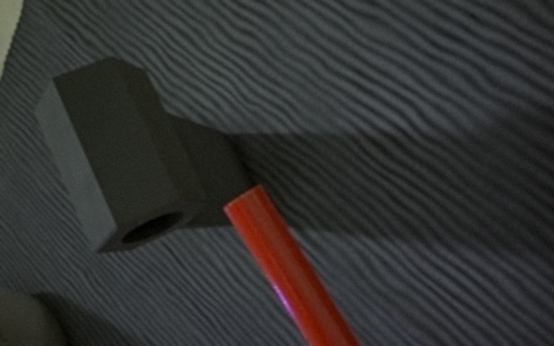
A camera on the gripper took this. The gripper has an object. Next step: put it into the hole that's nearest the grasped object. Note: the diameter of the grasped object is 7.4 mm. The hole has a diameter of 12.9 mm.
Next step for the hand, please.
Swing the object's back end 6.6 degrees left and 13.3 degrees closer to the camera, pivoting on its leading end. Shift the object 16.5 mm left and 14.9 mm farther from the camera. Then guide it straight in.
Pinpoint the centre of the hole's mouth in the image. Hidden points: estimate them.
[153, 227]
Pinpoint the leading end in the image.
[241, 196]
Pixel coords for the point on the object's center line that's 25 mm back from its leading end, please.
[319, 321]
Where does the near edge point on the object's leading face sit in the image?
[243, 195]
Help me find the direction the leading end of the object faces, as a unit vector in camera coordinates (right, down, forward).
[-0.53, -0.85, -0.01]
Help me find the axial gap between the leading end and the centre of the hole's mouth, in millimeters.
5.2 mm
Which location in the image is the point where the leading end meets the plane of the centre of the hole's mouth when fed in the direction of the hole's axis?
[228, 169]
